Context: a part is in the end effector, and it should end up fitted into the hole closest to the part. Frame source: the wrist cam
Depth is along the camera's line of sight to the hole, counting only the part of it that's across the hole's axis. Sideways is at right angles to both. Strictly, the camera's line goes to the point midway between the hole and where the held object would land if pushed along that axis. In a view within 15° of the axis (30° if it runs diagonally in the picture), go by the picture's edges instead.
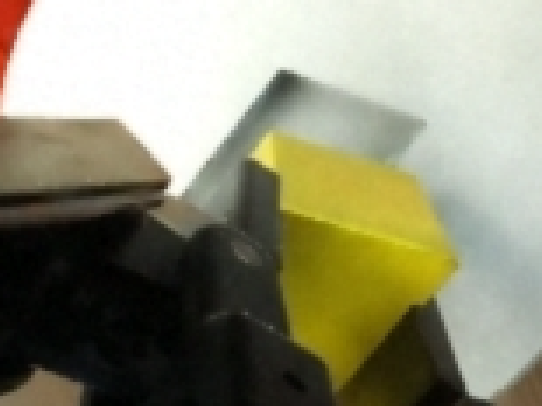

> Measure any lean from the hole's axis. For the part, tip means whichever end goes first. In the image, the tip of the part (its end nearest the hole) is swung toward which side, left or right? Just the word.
left

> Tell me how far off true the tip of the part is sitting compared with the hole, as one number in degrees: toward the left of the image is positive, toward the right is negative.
12°

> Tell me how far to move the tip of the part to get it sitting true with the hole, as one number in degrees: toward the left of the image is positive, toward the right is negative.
-12°

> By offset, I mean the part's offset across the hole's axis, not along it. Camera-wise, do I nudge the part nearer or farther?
nearer

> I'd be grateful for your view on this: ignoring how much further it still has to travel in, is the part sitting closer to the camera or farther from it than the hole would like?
farther

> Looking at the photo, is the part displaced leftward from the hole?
No
